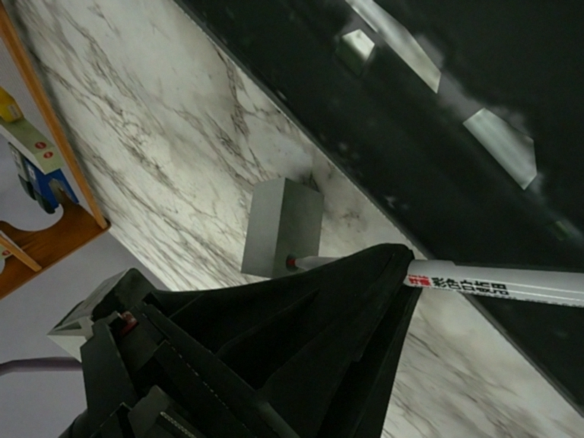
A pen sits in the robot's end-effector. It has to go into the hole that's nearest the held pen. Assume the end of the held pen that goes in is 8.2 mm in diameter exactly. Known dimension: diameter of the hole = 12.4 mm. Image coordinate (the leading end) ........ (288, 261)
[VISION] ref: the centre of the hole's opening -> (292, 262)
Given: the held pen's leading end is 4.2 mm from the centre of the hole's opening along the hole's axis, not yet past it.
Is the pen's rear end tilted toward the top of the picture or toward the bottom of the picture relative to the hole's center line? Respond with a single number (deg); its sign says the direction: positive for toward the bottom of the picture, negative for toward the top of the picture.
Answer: -1
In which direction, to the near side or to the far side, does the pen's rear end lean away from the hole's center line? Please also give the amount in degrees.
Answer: 0 degrees
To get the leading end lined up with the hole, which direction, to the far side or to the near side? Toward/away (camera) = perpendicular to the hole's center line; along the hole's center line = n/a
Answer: far side
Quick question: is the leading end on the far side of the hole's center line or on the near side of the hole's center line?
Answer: near side
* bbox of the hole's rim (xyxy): [285, 252, 299, 272]
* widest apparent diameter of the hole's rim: 21 px
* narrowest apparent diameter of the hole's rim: 14 px
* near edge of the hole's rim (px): (285, 261)
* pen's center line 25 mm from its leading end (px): (323, 264)
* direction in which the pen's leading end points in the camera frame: [-0.72, 0.05, 0.69]
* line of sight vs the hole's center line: 47 degrees
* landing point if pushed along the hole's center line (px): (283, 261)
